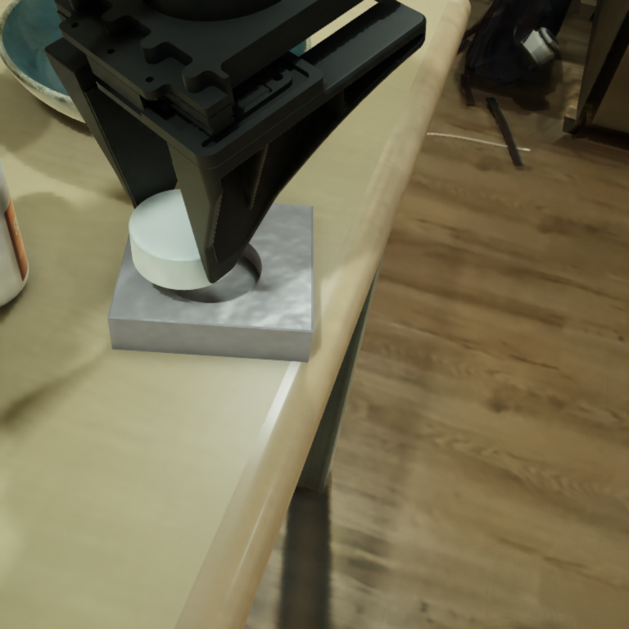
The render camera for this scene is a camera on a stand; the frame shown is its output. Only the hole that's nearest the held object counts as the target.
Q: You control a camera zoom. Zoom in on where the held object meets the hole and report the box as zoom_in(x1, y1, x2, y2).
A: zoom_in(40, 130, 320, 410)
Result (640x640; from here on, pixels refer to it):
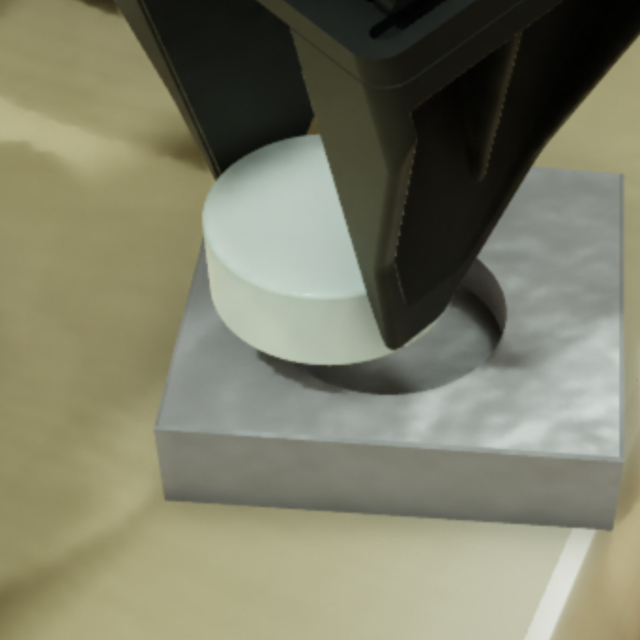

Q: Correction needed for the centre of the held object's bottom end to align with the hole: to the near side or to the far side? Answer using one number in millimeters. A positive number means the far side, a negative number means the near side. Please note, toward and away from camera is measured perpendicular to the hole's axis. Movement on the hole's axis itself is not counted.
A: +8.4

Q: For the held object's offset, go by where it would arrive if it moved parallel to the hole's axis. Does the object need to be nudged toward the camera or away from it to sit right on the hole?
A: Away from it

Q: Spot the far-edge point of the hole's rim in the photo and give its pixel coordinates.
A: (386, 228)

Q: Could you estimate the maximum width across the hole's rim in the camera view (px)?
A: 239 px

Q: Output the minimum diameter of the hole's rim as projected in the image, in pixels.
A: 165 px

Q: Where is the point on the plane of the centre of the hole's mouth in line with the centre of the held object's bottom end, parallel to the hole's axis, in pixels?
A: (335, 338)

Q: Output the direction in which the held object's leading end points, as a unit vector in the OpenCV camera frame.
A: [-0.09, 0.66, 0.74]

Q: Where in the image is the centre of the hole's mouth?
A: (388, 307)

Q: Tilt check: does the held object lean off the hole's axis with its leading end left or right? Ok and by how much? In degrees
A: Right, 1°
